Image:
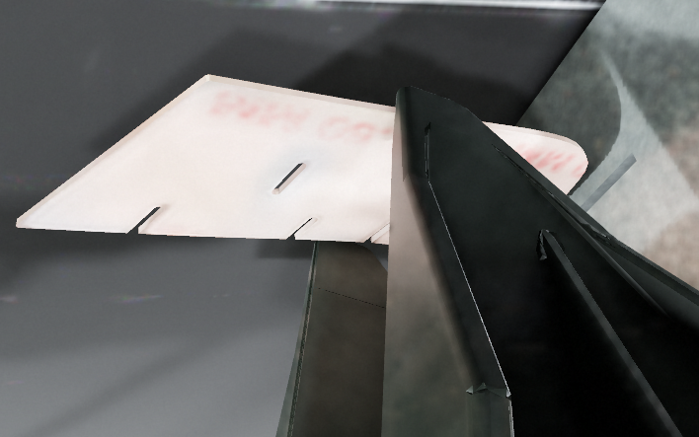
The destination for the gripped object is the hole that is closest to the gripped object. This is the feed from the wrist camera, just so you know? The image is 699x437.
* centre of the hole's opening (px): (578, 214)
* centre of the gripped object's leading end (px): (558, 199)
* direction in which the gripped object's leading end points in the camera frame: [0.92, 0.04, 0.39]
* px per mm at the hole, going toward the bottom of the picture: 4.3
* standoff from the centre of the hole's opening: 9.5 mm
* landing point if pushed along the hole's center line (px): (592, 200)

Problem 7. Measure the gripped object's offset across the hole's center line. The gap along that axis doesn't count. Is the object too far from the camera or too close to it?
Too close to the camera, by 4.6 mm.

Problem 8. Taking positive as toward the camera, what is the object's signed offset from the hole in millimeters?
+4.6 mm

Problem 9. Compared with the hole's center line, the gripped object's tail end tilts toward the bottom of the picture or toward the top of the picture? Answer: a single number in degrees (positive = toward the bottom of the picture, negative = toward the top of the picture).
-0.2

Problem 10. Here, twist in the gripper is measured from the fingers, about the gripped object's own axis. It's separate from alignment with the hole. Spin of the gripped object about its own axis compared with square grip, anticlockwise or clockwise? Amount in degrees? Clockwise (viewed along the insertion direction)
clockwise, 4.1 degrees
